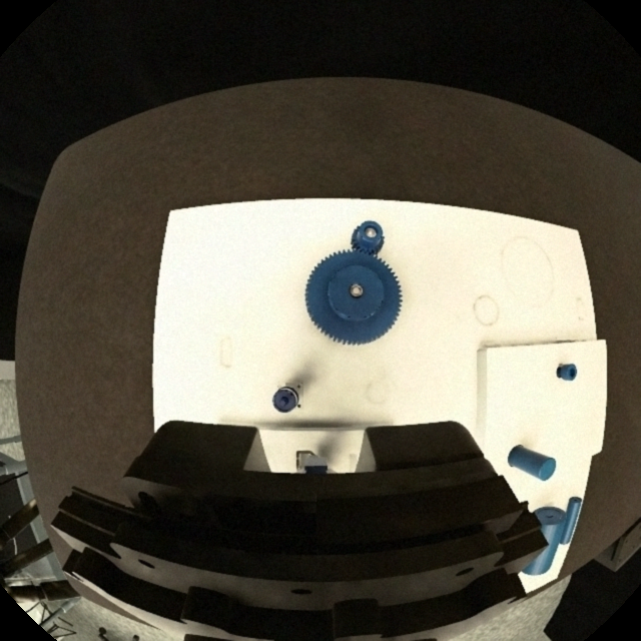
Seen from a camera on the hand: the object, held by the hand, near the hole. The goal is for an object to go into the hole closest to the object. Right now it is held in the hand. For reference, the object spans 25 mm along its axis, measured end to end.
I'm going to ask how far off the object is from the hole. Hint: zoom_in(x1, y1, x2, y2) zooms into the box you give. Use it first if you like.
zoom_in(250, 420, 360, 530)
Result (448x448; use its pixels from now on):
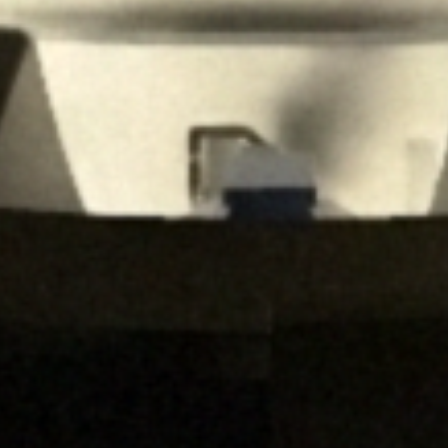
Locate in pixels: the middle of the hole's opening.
[234, 191]
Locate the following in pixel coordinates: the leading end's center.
[271, 197]
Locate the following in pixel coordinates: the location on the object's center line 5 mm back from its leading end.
[271, 208]
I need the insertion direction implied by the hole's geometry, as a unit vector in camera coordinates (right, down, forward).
[0.00, 0.14, 0.99]
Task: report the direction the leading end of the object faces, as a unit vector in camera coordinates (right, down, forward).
[-0.01, 0.17, 0.99]
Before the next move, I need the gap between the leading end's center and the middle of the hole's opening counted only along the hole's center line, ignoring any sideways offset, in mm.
7 mm
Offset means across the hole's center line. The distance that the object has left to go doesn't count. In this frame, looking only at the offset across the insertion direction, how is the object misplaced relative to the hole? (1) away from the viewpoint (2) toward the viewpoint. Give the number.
2
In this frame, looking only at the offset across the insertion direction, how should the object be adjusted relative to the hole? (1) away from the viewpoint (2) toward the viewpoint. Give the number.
1
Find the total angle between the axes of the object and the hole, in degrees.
1.6 degrees
